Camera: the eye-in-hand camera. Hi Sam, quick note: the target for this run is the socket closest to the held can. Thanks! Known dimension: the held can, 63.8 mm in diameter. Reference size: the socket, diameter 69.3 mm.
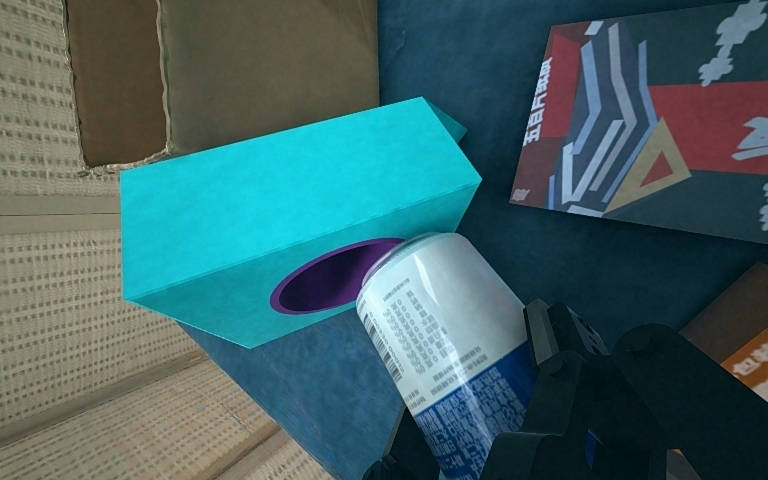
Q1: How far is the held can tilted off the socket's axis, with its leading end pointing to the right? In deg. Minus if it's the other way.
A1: -7

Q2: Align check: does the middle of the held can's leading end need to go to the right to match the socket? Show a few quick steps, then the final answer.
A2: Leading end at [403, 264], socket at [347, 280]
Gap along the axis ≈ 5.7 mm
Pushed straight in, it lands at [399, 254]
Its miss has a component of 57.4 px to the right
Scale that way ≈ 1.94 px/mm
Offset = 57.4 / 1.94 = 29.6 mm
=> no

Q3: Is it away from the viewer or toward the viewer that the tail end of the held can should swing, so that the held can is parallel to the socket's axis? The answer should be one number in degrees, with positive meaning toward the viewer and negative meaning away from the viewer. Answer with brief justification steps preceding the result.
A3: If it were straight, the held can would be seen about 71° from end-on
It's seen about 68° from end-on
Its tail end leans 71 - 68 = 3° toward the viewer, so its leading end points away from the viewer
=> -3

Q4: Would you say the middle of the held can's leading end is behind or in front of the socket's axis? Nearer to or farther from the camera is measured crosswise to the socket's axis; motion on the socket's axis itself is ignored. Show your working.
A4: Leading end at [403, 264], socket at [347, 280]
Gap along the axis ≈ 5.7 mm
Pushed straight in, it lands at [399, 254]
Its miss has a component of 2.8 px toward the viewer
Scale that way ≈ 0.68 px/mm
Offset = 2.8 / 0.68 = 4.1 mm
=> in front
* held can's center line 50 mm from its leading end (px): [465, 354]
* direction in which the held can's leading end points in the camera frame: [-0.50, -0.73, 0.47]
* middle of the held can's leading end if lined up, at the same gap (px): [351, 290]
